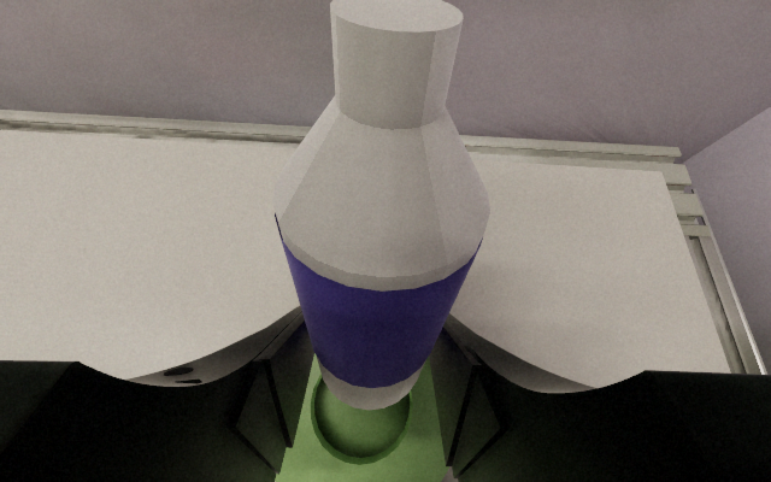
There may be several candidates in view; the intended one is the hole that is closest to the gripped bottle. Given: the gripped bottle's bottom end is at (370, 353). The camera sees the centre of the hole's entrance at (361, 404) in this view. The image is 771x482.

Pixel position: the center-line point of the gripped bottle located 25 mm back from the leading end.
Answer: (372, 331)
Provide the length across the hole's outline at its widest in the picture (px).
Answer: 115
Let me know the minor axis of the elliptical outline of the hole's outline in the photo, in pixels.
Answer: 102
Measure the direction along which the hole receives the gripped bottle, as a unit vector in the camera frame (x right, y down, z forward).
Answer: [-0.04, 0.36, 0.93]
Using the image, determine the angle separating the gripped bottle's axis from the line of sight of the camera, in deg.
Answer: 20.4
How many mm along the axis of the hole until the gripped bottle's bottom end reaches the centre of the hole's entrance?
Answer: Can't tell exactly from nearly end-on: probably 14 to 34 mm. A look from the side would help.
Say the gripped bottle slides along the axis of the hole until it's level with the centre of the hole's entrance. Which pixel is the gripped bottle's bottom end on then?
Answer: (370, 354)
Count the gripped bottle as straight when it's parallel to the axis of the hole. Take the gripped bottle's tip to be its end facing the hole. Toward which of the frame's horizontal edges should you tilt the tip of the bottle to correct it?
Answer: Toward the top edge
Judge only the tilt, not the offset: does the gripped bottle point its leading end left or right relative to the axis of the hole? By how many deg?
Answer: 1.2° left
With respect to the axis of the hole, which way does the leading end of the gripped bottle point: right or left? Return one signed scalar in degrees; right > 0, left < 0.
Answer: -1.2
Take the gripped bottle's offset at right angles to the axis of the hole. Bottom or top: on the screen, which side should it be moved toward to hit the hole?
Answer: bottom
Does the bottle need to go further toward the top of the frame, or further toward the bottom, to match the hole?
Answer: Further toward the bottom
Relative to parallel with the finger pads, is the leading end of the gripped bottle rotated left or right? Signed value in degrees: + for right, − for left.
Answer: -1.0
